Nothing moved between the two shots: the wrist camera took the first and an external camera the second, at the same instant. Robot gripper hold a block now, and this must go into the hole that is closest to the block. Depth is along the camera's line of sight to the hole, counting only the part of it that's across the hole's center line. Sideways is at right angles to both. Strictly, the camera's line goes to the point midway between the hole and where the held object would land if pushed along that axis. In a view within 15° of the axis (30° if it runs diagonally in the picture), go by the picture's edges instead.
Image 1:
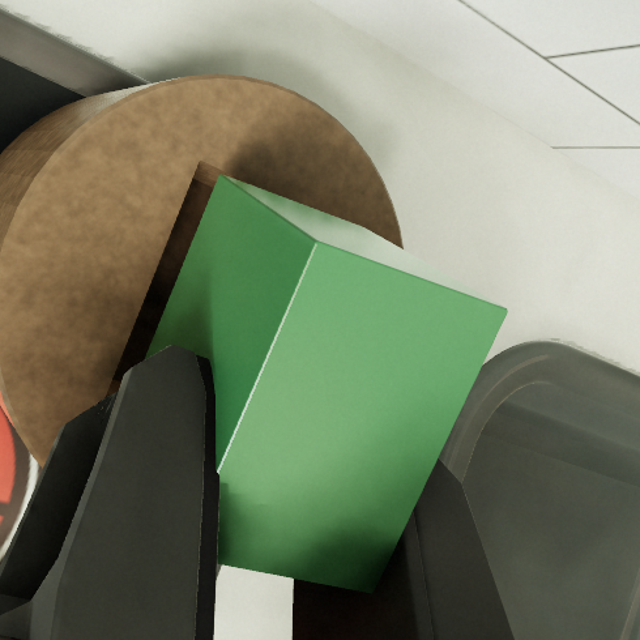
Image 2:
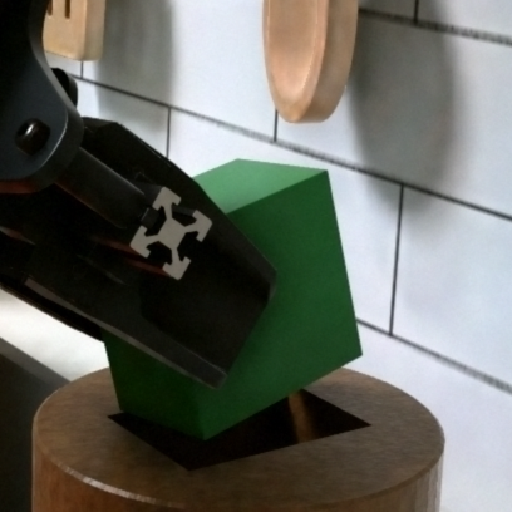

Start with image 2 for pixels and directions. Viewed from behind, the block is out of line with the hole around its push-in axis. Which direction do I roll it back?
Clockwise

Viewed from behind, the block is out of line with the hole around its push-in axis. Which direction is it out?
Counterclockwise

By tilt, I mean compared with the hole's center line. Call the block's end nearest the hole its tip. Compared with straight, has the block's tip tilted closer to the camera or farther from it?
Farther from the camera.

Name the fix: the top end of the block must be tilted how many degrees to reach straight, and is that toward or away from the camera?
3 degrees away from the camera

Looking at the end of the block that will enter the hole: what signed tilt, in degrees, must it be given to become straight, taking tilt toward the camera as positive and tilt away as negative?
3°

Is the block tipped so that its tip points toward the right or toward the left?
Its tip points toward the right.
